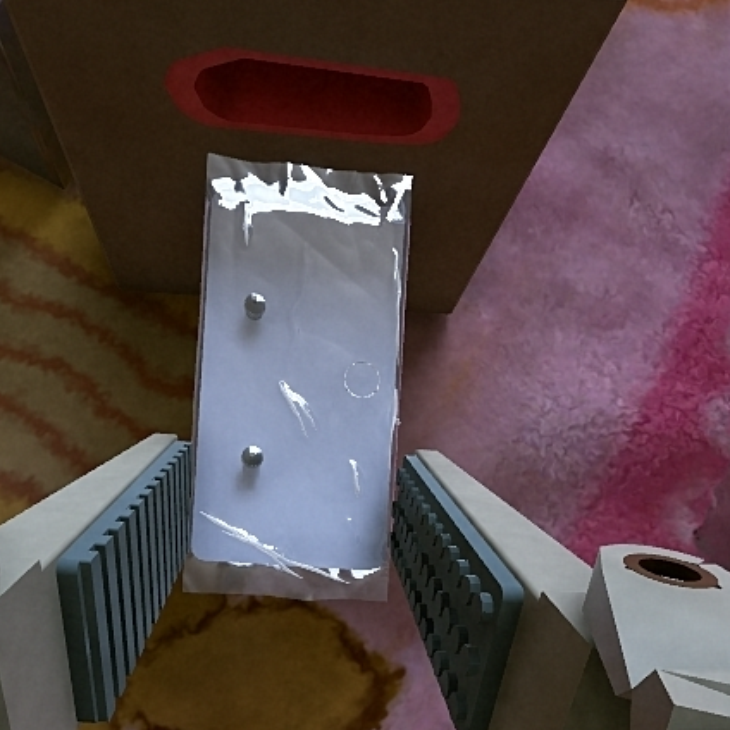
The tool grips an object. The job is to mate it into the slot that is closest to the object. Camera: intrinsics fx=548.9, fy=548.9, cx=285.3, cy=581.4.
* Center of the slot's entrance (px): (315, 99)
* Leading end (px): (311, 164)
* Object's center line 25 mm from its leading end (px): (302, 299)
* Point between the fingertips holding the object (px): (292, 498)
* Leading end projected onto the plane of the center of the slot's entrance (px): (312, 137)
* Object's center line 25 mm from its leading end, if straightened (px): (307, 289)
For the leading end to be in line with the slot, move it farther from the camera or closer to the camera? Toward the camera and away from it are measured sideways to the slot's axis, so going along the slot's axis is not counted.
Closer
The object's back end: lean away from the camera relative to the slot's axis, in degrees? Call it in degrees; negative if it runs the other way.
7
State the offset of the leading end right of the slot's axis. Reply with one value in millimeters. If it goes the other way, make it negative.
-0.3
